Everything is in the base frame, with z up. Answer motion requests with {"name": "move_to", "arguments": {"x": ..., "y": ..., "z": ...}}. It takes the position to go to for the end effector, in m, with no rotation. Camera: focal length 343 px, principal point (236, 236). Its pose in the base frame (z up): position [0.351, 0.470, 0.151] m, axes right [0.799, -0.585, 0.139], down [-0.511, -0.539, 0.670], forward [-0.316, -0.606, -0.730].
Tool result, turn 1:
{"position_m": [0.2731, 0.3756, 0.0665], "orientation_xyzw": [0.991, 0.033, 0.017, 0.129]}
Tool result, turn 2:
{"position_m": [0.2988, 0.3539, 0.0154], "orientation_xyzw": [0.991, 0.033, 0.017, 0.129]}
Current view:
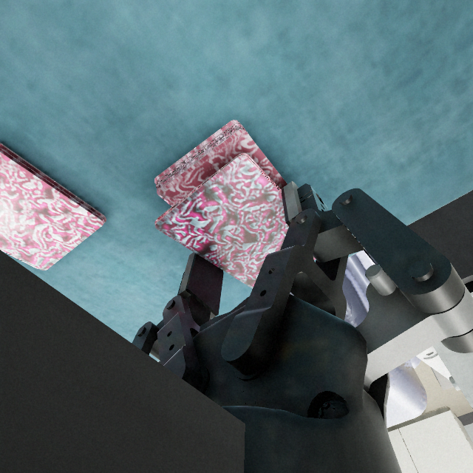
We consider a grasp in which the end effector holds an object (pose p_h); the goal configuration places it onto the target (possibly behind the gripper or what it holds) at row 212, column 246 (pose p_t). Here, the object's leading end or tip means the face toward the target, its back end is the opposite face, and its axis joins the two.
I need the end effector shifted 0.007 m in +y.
{"name": "move_to", "arguments": {"x": 0.2988, "y": 0.3609, "z": 0.0154}}
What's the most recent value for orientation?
[0.991, 0.033, 0.017, 0.129]
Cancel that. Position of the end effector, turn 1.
[0.2731, 0.3756, 0.0665]
